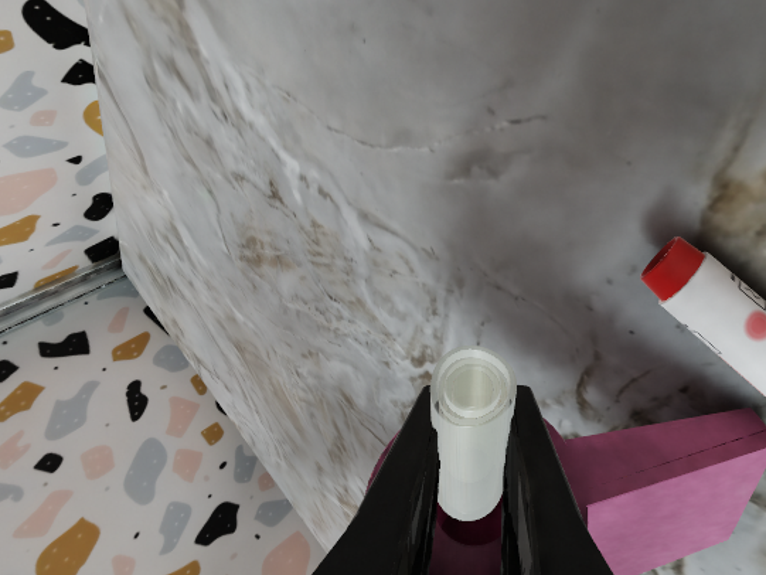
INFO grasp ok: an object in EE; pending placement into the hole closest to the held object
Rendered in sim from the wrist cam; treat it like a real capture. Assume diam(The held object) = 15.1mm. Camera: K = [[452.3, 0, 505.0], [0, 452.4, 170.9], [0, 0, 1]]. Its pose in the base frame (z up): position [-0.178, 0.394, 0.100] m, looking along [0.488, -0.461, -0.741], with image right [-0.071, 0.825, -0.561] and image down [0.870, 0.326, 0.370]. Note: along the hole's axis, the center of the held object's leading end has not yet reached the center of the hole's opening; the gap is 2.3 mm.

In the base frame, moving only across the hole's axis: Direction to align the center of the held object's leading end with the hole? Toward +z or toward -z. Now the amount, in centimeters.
0.0 cm
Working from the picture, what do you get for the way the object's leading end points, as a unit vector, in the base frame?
[1.00, -0.03, -0.07]
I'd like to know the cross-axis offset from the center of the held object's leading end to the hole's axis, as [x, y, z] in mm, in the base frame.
[-0.1, 2.2, 0.4]
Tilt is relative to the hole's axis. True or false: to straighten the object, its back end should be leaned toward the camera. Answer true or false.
false
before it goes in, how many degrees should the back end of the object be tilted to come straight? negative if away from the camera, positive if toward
-6°
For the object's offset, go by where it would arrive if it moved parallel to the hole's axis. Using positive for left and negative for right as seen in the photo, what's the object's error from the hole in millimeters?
+2 mm
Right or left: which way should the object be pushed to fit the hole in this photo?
It should be pushed to the right.
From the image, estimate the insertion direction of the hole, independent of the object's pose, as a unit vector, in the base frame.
[1.00, 0.05, 0.00]
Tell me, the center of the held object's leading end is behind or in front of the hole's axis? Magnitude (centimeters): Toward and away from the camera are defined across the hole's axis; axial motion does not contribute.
0.2 cm behind
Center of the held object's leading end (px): [469, 479]
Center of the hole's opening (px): [476, 493]
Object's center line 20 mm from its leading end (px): [471, 431]
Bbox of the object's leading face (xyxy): [433, 442, 504, 521]
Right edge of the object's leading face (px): [504, 477]
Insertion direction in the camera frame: [-0.03, 0.88, 0.47]
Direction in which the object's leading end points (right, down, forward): [-0.06, 0.83, 0.55]
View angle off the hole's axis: 27°
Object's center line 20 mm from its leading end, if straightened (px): [468, 420]
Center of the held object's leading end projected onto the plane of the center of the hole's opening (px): [469, 485]
